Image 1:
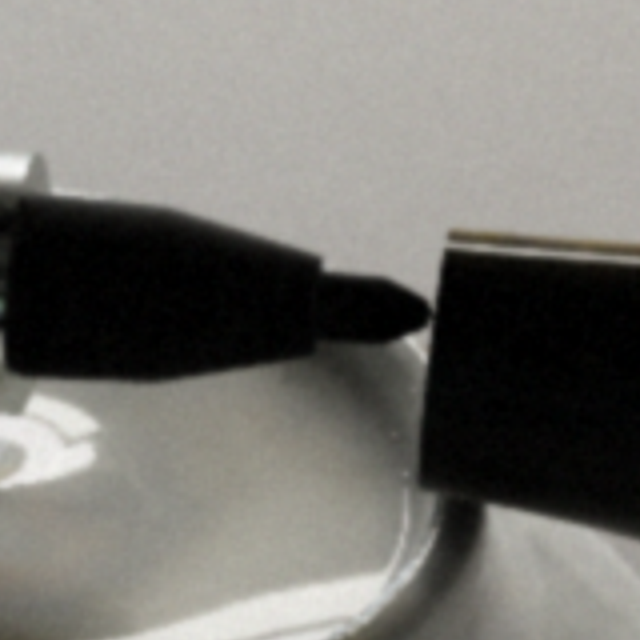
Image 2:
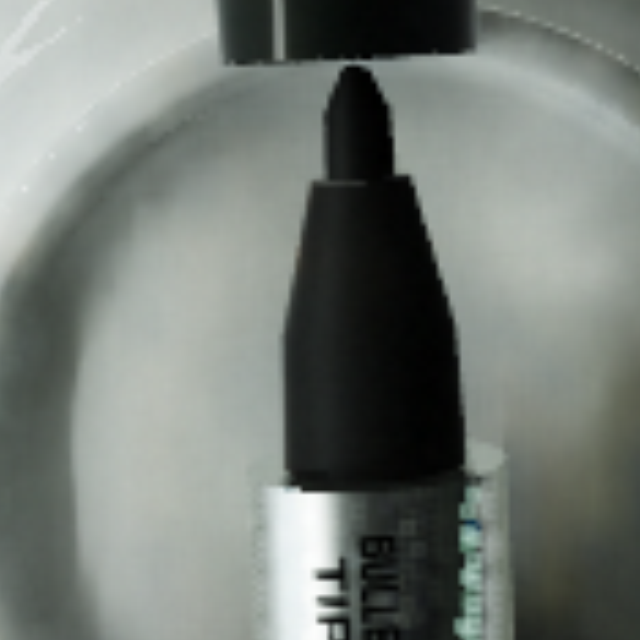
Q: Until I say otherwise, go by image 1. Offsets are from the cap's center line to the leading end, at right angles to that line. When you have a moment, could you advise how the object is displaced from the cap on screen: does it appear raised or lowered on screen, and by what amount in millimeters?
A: Raised, 3 mm

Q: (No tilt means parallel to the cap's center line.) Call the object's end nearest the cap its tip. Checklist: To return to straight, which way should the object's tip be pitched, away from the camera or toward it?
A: The tip should be pitched 2° away from the camera.

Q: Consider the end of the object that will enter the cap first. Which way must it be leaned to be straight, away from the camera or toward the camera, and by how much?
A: Away from the camera, 2°

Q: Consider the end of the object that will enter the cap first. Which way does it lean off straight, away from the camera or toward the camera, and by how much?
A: Toward the camera, 2°

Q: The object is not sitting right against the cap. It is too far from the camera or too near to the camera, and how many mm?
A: Too near to the camera, by 2 mm.

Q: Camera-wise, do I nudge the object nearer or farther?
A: farther

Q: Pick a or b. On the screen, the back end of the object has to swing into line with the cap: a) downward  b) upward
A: b

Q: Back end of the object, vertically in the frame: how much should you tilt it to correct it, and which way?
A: 2°, up

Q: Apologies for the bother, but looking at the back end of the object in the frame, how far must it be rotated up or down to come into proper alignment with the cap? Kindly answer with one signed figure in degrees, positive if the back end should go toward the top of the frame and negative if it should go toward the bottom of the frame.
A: +2°
